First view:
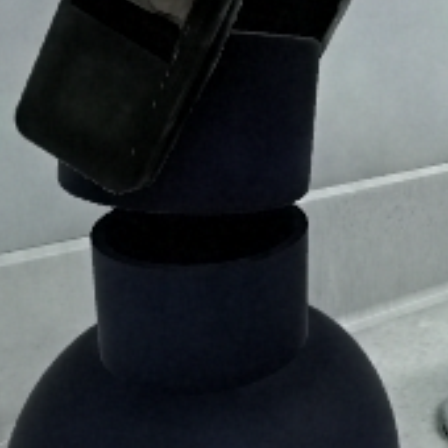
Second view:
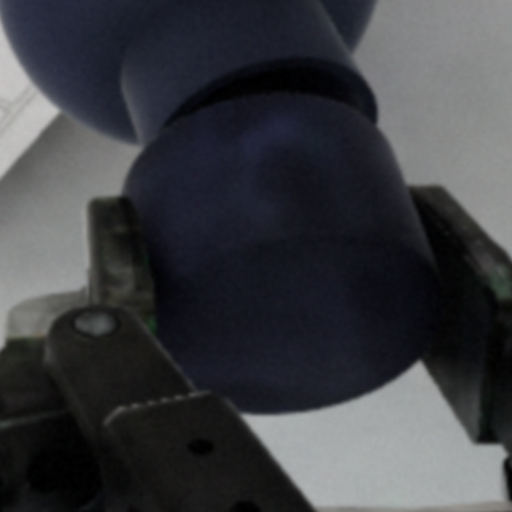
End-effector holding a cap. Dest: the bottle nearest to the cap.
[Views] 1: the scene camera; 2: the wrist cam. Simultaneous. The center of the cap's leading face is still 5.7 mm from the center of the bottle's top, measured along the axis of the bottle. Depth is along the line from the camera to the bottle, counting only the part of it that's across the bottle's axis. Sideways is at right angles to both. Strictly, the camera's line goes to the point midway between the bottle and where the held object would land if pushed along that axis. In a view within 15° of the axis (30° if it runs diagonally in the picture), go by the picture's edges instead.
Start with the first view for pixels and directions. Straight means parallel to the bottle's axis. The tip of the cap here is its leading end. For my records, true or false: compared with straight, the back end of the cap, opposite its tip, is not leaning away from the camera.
False

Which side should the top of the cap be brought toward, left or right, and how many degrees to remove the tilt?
Left, 5°

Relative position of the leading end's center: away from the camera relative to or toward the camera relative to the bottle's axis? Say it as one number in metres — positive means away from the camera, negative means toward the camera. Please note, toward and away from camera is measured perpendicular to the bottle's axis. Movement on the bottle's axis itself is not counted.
0.0042

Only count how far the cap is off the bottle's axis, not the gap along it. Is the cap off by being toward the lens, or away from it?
Away from the lens, 4.2 mm.

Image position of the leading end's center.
(188, 184)

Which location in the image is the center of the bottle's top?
(202, 223)

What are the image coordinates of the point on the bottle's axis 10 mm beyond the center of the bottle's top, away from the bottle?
(200, 168)

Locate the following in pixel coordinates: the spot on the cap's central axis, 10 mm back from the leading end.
(191, 128)

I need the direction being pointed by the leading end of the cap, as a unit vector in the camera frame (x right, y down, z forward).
[-0.09, 0.99, 0.13]

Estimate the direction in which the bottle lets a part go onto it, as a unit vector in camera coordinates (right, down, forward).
[-0.03, 0.96, 0.26]

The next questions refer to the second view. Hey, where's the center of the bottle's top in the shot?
(263, 146)

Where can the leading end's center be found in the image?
(255, 191)

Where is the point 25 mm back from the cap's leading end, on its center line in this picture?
(285, 320)

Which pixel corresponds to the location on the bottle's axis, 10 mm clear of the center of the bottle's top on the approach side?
(284, 192)

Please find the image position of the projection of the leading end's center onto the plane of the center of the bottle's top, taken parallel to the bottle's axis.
(244, 166)

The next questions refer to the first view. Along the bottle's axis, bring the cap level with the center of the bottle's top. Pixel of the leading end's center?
(189, 215)

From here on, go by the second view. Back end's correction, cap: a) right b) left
a

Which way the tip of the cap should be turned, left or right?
It should be turned to the left.
